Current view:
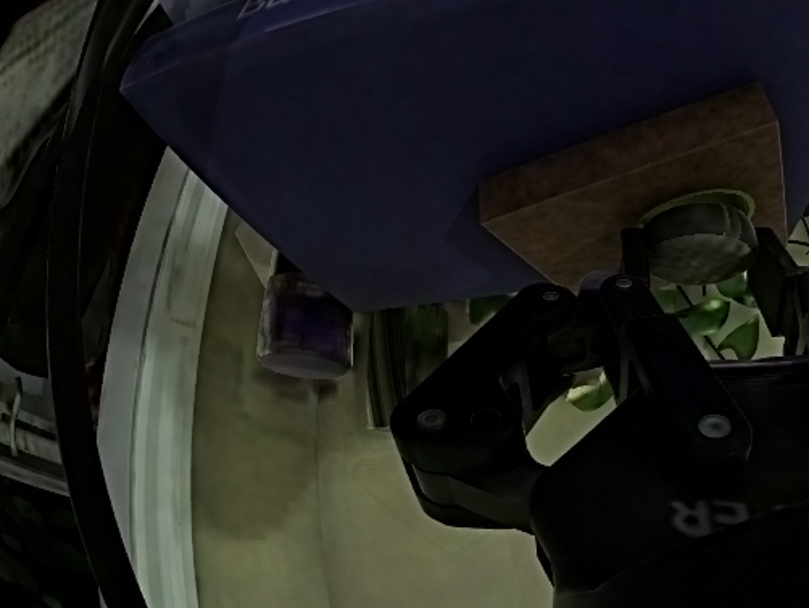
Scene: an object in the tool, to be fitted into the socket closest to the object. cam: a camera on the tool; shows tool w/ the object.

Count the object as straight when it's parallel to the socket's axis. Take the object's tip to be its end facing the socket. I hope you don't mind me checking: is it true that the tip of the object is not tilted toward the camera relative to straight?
Yes
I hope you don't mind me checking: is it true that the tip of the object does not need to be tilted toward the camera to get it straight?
No
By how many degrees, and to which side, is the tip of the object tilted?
8° to the right
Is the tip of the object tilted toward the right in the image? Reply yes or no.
yes
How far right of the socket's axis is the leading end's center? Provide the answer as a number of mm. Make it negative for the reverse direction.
0
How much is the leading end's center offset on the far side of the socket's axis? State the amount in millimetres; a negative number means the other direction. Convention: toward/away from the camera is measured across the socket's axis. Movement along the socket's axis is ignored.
-4
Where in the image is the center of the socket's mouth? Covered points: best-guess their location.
(694, 223)
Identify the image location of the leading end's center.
(695, 227)
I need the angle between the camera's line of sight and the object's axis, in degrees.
55
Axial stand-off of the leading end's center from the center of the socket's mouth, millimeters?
4 mm
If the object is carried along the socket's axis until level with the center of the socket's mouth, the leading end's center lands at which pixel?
(692, 218)
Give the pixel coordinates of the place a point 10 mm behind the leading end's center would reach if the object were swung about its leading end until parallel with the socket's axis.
(702, 252)
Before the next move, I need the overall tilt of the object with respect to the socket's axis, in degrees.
11
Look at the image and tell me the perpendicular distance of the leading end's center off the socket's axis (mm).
4
